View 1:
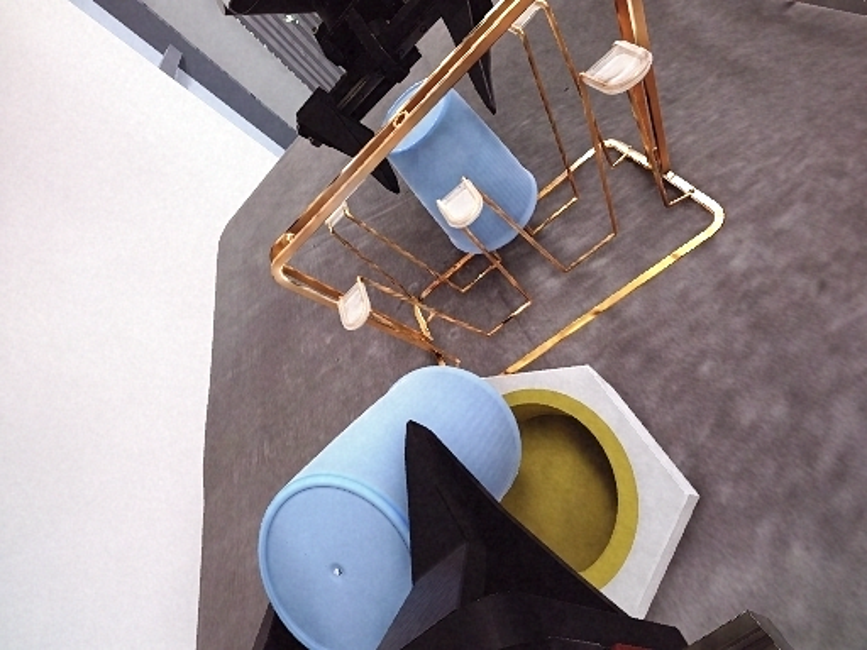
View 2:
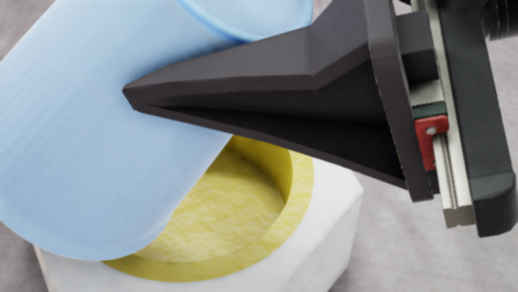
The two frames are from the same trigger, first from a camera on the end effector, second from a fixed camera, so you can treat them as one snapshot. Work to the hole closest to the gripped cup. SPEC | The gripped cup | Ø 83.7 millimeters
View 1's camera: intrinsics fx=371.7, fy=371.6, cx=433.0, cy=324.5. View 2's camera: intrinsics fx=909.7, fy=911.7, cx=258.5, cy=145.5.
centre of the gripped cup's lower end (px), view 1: [444, 440]
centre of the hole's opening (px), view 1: [529, 484]
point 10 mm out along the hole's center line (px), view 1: [521, 483]
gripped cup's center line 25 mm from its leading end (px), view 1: [429, 458]
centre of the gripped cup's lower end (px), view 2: [74, 154]
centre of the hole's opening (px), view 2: [183, 169]
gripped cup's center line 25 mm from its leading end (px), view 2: [105, 118]
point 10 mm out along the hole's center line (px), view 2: [182, 153]
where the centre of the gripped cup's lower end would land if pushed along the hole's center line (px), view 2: [83, 203]
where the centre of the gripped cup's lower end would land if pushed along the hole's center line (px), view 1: [471, 446]
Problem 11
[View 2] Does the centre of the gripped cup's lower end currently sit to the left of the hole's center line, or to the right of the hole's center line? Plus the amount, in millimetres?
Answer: left, 39.8 mm
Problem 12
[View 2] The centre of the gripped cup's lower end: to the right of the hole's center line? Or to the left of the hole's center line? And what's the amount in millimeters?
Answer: left, 39.8 mm
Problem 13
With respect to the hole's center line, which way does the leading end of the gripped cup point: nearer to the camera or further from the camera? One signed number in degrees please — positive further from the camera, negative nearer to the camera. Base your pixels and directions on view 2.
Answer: 8
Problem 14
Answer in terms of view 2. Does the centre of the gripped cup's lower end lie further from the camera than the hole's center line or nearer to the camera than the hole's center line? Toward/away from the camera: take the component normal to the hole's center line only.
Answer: nearer
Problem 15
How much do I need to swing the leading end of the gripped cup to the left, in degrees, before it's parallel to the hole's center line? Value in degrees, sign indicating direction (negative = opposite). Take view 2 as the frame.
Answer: -30
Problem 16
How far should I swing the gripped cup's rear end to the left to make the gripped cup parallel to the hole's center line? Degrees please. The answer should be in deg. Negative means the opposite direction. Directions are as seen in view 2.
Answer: 30
